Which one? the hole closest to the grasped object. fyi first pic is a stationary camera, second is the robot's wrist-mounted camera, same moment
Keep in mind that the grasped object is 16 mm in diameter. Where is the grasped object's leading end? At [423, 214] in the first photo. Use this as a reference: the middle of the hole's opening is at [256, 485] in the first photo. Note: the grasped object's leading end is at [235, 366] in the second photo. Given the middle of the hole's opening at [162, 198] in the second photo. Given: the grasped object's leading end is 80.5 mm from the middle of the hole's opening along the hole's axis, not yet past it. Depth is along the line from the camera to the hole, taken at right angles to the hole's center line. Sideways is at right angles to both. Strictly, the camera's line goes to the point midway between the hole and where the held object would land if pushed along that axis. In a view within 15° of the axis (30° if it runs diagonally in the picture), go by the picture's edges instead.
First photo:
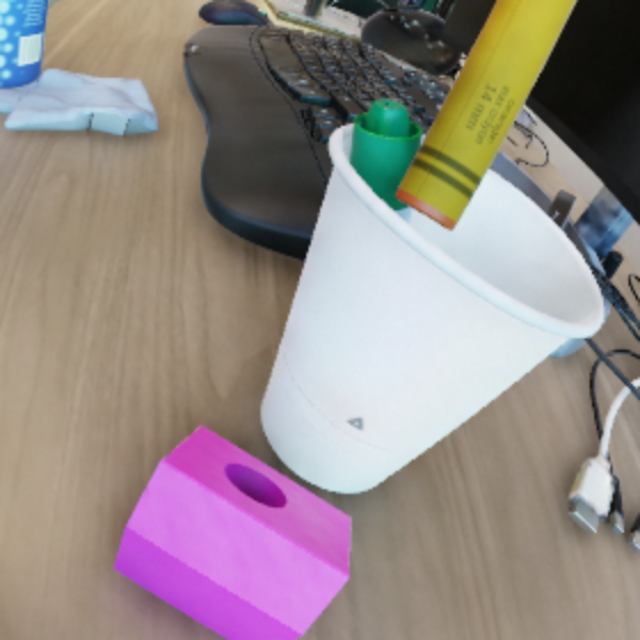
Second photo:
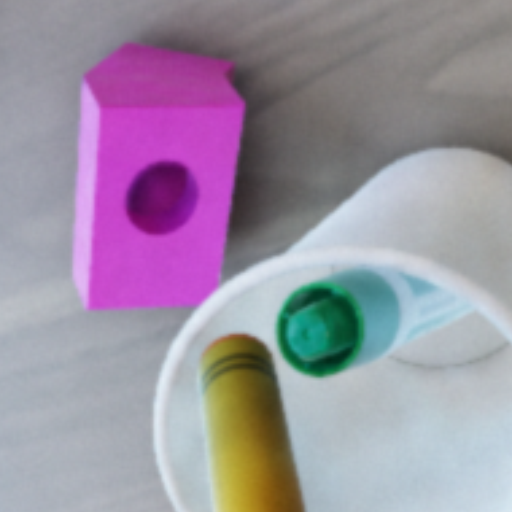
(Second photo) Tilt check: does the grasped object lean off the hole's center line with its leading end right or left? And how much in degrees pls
right, 9°
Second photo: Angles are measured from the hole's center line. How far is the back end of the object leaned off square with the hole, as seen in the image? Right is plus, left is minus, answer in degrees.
-9°
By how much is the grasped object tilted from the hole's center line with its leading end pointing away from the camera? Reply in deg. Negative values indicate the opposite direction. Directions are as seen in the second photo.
6
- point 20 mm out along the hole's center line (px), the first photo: [295, 422]
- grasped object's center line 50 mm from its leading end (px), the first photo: [515, 43]
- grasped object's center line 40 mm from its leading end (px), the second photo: [253, 478]
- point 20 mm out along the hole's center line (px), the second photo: [180, 233]
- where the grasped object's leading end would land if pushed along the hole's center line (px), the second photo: [150, 202]
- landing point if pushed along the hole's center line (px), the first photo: [256, 490]
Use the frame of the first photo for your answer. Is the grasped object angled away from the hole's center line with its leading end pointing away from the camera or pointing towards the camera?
away
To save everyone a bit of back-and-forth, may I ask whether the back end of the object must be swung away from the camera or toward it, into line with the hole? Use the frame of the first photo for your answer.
Away
